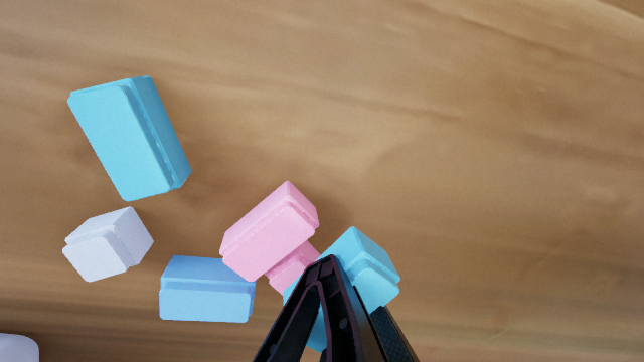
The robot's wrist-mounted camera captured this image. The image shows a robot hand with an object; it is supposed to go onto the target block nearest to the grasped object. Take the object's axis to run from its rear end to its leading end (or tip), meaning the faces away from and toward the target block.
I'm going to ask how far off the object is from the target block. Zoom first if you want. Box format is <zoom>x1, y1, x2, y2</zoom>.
<zoom>190, 52, 500, 362</zoom>
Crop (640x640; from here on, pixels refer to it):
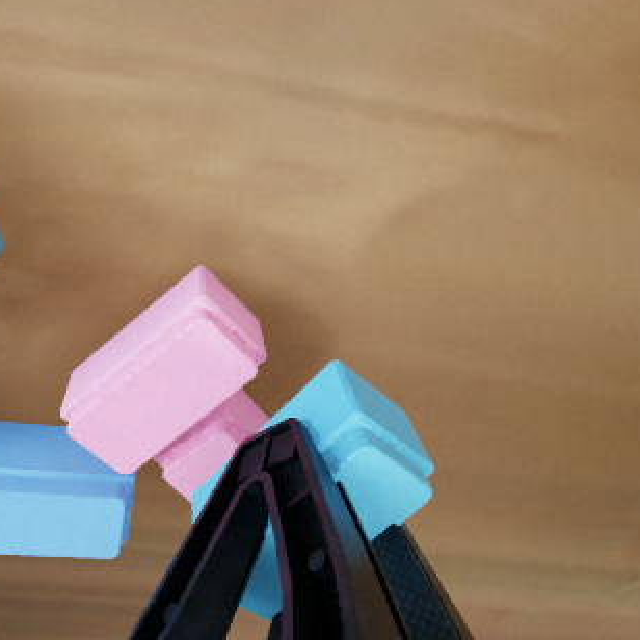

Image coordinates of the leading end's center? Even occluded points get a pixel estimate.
(297, 453)

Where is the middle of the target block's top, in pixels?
(162, 401)

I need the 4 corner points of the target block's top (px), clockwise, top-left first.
(60, 431), (203, 314), (263, 372), (125, 479)

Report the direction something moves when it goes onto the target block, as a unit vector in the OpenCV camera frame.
[-0.13, -0.39, 0.91]

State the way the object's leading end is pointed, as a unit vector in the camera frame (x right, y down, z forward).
[-0.14, -0.41, 0.90]

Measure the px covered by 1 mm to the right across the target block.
5.2

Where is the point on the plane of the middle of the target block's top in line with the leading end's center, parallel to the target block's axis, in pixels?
(289, 422)

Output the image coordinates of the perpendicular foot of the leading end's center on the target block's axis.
(160, 432)

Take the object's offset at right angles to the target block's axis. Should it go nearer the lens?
Yes

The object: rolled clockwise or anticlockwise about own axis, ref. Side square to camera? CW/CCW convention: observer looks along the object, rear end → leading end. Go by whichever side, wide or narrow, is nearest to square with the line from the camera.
anticlockwise

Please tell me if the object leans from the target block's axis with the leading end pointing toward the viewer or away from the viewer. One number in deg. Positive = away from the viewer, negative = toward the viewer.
-0.9

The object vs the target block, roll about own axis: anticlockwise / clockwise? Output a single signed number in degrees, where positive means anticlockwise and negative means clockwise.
6.9
